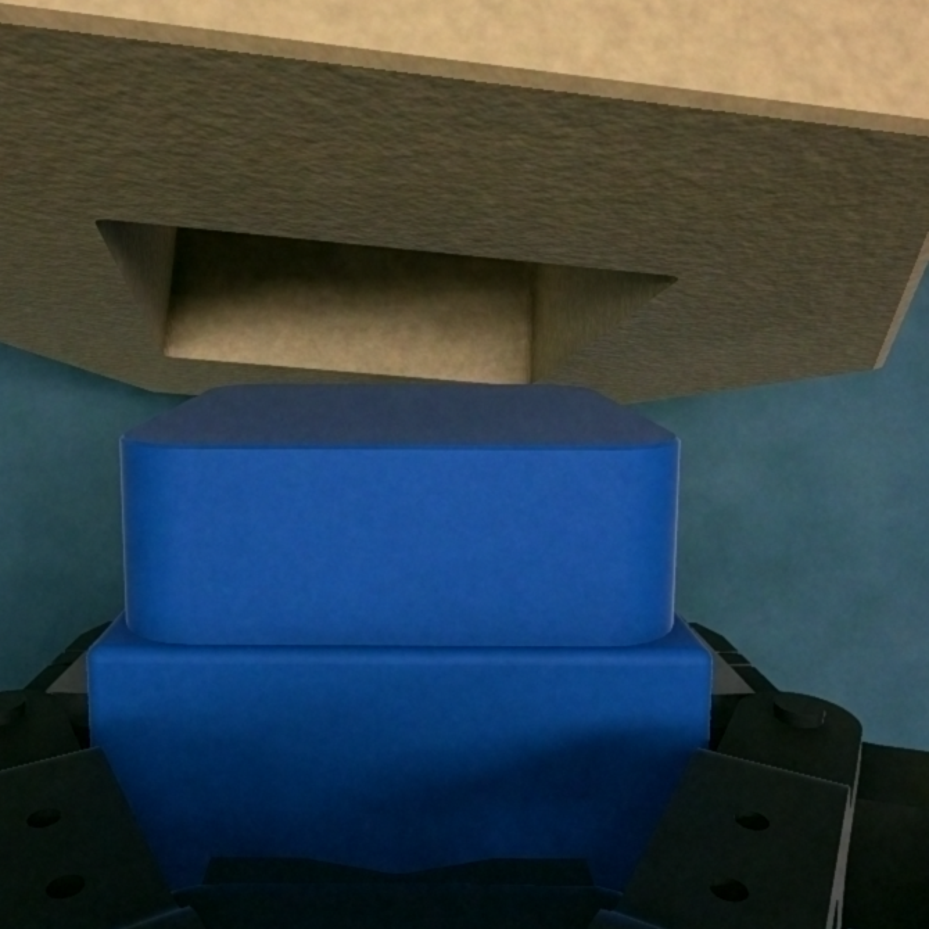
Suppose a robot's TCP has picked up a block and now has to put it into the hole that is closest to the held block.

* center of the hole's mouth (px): (369, 324)
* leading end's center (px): (400, 406)
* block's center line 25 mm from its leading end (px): (400, 593)
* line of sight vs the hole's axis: 75°
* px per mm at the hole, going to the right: 6.9
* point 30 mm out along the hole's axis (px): (355, 534)
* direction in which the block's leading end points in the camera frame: [0.00, -0.99, -0.12]
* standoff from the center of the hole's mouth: 14 mm
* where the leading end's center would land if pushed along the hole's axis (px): (406, 304)
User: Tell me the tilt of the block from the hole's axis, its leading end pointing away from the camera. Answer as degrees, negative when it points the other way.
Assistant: -18
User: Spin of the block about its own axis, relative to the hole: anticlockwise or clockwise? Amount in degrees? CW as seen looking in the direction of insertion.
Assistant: 8° anticlockwise
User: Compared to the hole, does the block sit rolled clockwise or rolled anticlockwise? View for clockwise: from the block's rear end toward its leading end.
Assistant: anticlockwise
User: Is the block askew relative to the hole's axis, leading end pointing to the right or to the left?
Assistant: left
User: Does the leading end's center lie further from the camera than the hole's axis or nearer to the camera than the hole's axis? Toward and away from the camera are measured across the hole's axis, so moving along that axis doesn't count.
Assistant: nearer
